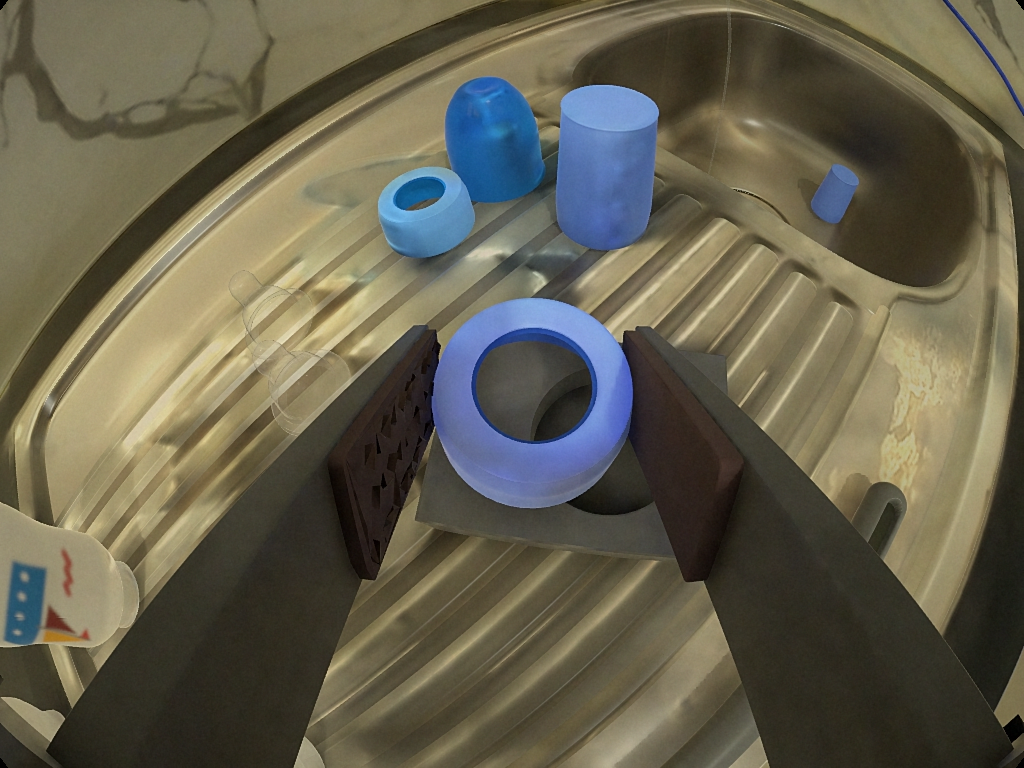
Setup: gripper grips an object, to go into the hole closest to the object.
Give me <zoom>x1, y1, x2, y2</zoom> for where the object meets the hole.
<zoom>320, 190, 850, 720</zoom>
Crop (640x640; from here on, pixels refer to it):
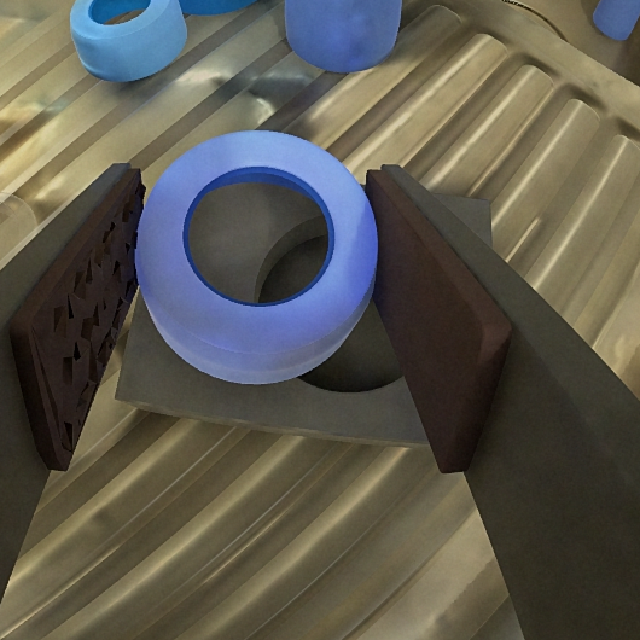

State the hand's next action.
Swing the object's back end 6° left, pivoting on its lower end. Shift the object 20.7 mm right and 3.4 mm to the far side. Then guide it straight in.
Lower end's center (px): [254, 272]
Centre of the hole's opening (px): [348, 297]
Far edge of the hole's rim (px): [353, 212]
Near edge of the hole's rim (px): [341, 392]
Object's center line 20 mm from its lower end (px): [258, 234]
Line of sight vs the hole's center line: 18°
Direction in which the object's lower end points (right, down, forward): [0.01, 0.38, 0.93]
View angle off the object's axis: 18°
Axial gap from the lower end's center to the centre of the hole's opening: 21.4 mm
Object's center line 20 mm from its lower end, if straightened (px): [247, 230]
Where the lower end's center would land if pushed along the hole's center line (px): [260, 303]
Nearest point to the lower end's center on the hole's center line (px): [360, 265]
